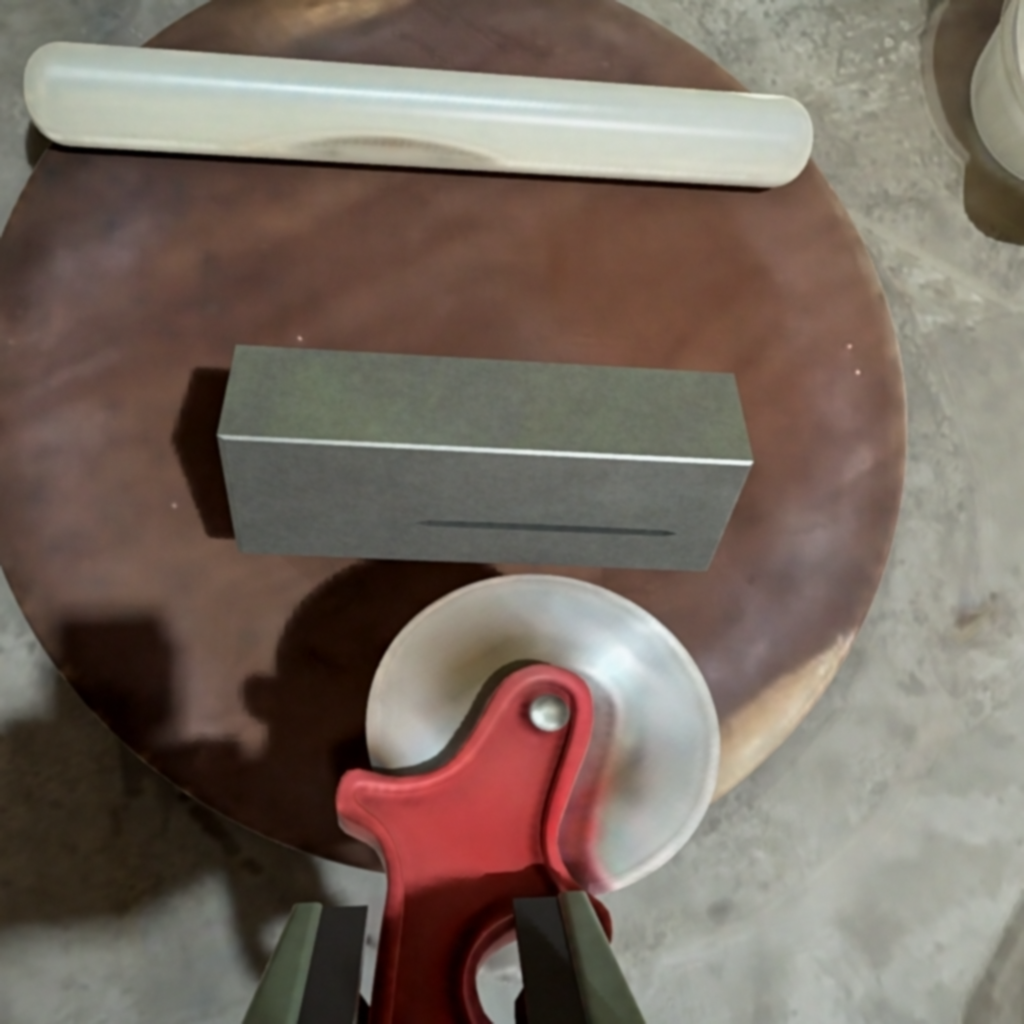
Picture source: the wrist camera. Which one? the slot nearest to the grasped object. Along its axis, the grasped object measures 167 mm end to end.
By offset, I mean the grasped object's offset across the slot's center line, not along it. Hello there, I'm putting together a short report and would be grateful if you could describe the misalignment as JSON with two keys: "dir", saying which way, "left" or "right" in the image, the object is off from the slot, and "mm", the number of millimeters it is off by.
{"dir": "left", "mm": 2.7}
